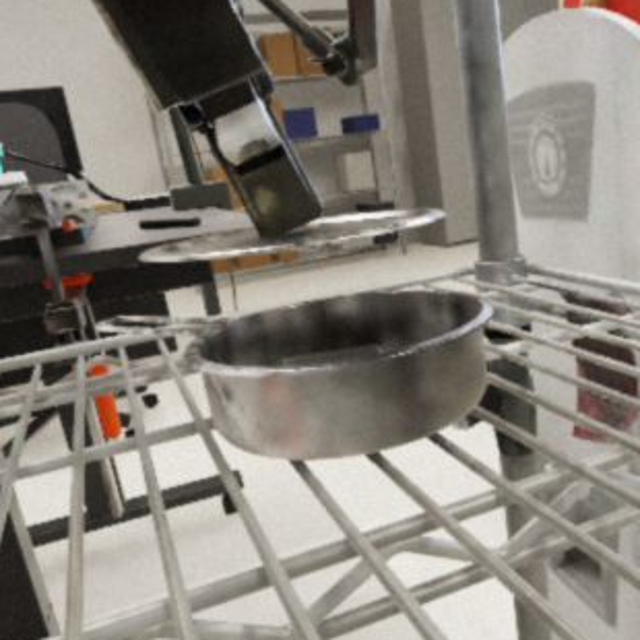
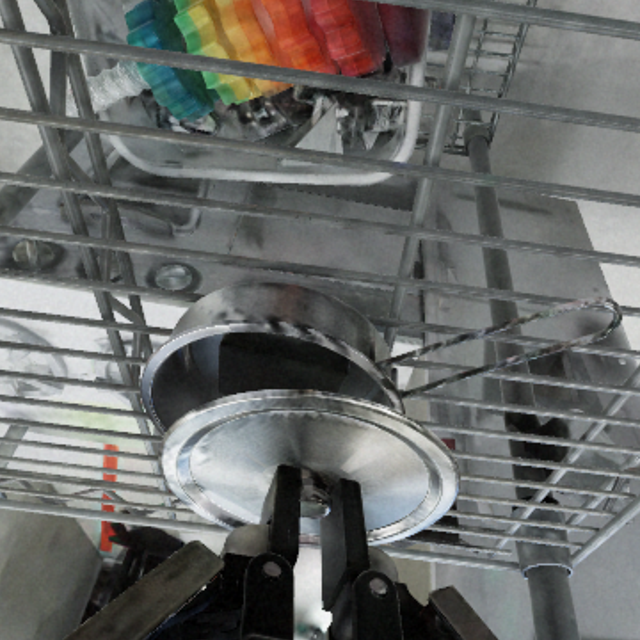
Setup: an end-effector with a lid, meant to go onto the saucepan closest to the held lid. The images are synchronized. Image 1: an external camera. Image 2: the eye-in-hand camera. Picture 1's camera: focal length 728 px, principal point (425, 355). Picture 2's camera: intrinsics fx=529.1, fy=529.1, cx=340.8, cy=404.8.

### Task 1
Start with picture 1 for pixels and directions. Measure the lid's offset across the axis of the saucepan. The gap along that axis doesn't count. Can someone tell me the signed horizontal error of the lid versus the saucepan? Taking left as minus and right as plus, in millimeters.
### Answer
-9.4 mm

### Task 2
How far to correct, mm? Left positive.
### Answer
-9.4 mm

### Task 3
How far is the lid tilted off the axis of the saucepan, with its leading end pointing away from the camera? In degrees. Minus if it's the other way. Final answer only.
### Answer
-1

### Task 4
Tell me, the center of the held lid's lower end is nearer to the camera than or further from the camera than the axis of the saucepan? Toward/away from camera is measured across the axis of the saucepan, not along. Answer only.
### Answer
Further
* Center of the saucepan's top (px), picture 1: (340, 321)
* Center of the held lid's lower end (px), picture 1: (297, 238)
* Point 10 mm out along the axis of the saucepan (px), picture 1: (336, 291)
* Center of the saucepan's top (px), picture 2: (273, 421)
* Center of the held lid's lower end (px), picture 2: (309, 481)
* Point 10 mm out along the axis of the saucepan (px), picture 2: (268, 443)
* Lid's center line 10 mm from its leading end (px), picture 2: (306, 508)
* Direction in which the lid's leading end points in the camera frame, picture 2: [0.06, -0.78, 0.62]
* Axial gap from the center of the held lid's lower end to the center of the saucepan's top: 27.0 mm
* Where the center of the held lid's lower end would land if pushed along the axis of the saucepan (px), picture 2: (318, 419)
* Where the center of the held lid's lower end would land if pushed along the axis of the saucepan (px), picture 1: (311, 316)
